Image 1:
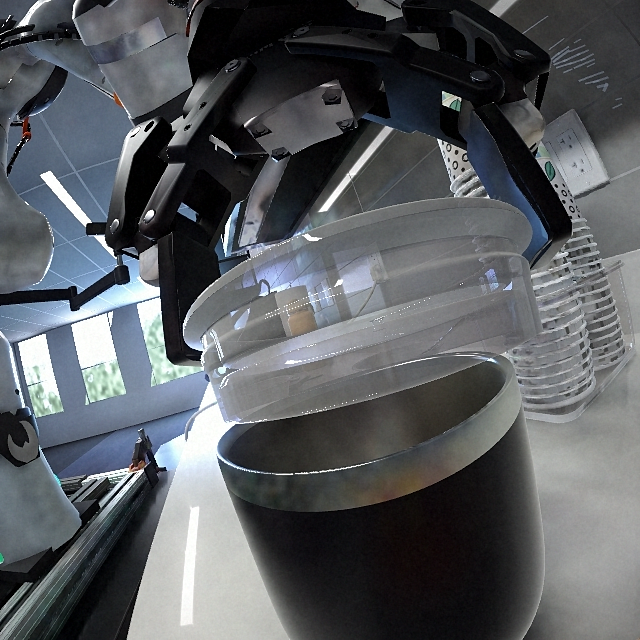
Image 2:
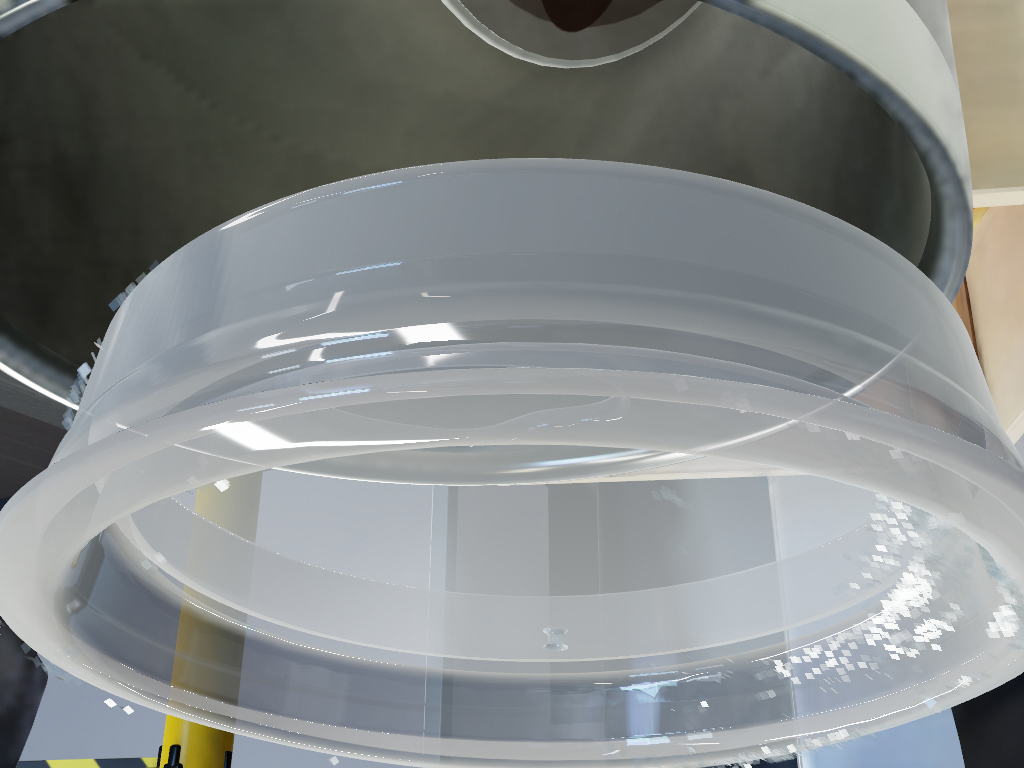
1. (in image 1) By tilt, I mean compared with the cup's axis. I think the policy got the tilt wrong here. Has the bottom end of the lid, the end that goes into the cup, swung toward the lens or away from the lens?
toward
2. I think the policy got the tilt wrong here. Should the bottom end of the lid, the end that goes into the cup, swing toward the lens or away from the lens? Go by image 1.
away
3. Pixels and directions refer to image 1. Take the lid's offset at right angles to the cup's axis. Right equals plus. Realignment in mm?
-6.2 mm
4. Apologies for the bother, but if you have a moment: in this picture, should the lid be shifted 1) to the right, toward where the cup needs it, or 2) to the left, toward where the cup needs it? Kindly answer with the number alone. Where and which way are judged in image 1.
2
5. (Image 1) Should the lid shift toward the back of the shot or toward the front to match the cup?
Toward the back
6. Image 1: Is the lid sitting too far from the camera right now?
No
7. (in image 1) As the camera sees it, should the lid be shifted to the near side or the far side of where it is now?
the far side
